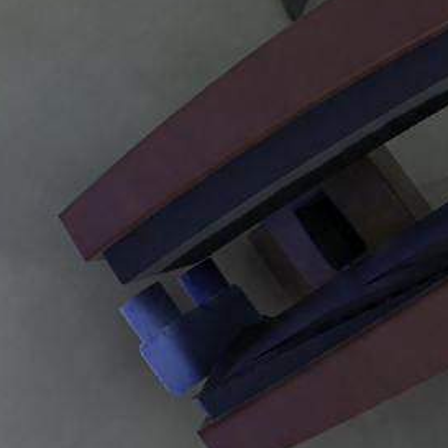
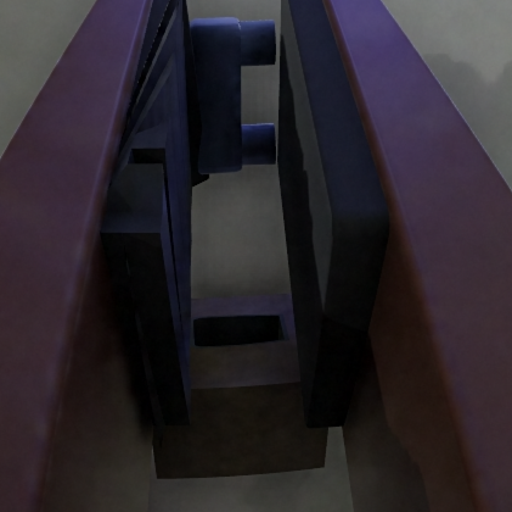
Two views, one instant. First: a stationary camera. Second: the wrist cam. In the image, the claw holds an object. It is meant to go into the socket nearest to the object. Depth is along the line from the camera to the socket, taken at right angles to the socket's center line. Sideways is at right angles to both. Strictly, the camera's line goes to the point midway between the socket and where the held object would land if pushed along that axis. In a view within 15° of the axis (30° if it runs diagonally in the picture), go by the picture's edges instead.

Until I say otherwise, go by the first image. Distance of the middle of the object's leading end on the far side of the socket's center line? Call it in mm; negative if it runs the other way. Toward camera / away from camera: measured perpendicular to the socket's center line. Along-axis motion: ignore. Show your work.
The first image: leading end at (228, 296), socket at (329, 231)
The second image: leading end at (234, 167), socket at (237, 330)
Let g be the gap along the axis, d the offset away from the first image's camera, and s the offset downward in the first image
s ≈ 0.3 mm
In the first image it looks 13.9 mm out along the axis: 0.34 g + 0.94 d - 0.01 s = 13.9
In the second image it looks 19.4 mm out along the axis: 0.8 g + 0.6 d + 0.01 s = 19.4
Solving: g = 18.0 mm, d = 8.3 mm
Answer: 8.3
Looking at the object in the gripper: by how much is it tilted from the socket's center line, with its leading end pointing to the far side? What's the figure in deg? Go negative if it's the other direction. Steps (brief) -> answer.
If it were straight, the object would be seen about 32° from end-on
It's seen about 25° from end-on
Its back end leans 32 - 25 = 7° to the near side, so its leading end points to the far side
Answer: 7
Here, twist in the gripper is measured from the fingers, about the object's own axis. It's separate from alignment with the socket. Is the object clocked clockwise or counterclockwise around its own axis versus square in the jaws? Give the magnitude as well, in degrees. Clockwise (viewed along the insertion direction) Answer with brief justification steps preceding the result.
Across its leading end, its midline runs from (204, 262) to (253, 330)
Square in the fingers, that would run from (205, 261) to (251, 331)
So it's rolled about 3° counterclockwise
Answer: 3 deg counterclockwise
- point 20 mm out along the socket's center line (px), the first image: (275, 264)
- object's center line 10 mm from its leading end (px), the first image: (193, 320)
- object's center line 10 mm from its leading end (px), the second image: (232, 90)
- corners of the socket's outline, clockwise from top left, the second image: (191, 318), (278, 313), (286, 341), (193, 346)
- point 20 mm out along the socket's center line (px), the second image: (236, 179)
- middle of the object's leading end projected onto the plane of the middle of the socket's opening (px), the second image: (235, 293)
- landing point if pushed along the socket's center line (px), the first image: (284, 261)
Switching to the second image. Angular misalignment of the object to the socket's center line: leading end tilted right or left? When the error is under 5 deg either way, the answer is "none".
none
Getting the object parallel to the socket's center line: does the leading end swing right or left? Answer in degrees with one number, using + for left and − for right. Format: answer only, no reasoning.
1
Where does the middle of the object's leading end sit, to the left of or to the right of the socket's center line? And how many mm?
0.2 mm left
